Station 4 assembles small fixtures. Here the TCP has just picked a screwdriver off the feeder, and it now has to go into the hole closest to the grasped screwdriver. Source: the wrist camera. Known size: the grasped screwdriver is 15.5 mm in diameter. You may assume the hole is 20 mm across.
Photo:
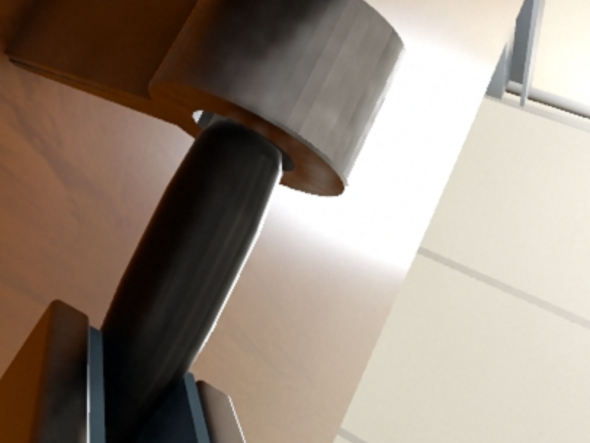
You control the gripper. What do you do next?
Move the screwdriver 13.7 mm further from the camera. Then push it straight in.
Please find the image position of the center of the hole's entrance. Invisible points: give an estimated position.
x=243, y=141
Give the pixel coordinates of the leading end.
x=250, y=132
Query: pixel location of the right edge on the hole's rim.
x=295, y=169
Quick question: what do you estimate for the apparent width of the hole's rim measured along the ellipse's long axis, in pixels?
115
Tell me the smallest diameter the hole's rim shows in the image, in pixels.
28
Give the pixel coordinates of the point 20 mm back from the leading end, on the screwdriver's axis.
x=193, y=249
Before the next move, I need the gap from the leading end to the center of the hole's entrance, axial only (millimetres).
1.5
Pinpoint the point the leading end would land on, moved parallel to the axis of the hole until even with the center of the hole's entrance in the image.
x=254, y=124
